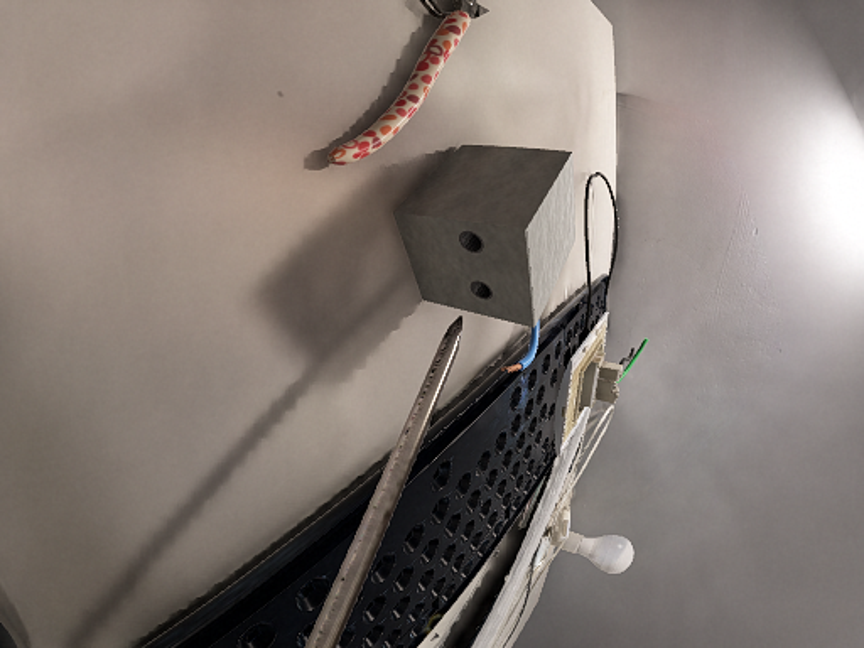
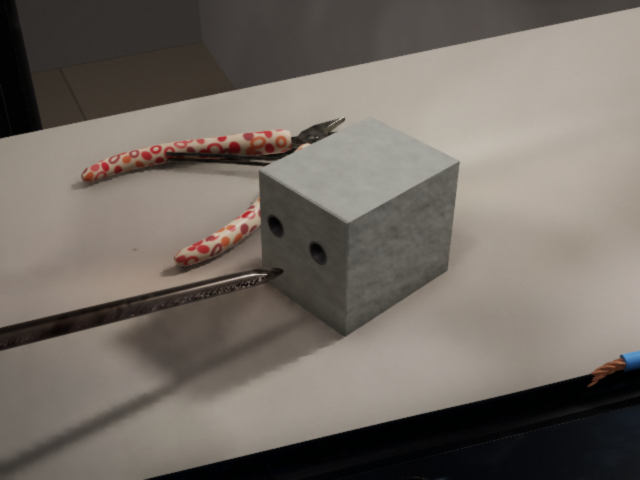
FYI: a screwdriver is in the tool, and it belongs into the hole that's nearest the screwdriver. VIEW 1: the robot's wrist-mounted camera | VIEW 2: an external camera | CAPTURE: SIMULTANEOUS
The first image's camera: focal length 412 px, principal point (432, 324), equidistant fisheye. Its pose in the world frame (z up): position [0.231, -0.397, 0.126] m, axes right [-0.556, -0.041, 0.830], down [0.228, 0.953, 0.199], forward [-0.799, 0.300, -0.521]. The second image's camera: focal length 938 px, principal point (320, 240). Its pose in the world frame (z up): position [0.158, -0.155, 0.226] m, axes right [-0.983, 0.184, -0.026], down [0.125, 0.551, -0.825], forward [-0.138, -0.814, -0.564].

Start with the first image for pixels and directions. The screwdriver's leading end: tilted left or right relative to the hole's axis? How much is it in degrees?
7.6 deg left

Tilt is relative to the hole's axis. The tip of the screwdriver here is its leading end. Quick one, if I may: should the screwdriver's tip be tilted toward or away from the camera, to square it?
Toward

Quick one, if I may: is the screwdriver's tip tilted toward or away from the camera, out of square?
Away

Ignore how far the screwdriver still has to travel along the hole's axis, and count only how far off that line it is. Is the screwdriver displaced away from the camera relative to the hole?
No

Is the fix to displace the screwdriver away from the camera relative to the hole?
Yes
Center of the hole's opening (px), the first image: (481, 290)
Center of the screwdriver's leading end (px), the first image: (461, 317)
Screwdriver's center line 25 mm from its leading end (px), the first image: (433, 385)
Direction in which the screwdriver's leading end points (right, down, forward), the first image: [0.32, -0.67, 0.67]
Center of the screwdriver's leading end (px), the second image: (282, 271)
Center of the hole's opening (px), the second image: (317, 253)
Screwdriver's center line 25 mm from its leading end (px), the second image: (205, 289)
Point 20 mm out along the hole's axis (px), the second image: (264, 283)
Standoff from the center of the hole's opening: 12.7 mm
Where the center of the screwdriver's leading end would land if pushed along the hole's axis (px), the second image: (315, 252)
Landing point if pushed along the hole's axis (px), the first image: (480, 287)

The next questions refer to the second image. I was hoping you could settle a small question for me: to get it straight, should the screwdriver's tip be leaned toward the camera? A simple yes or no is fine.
Yes
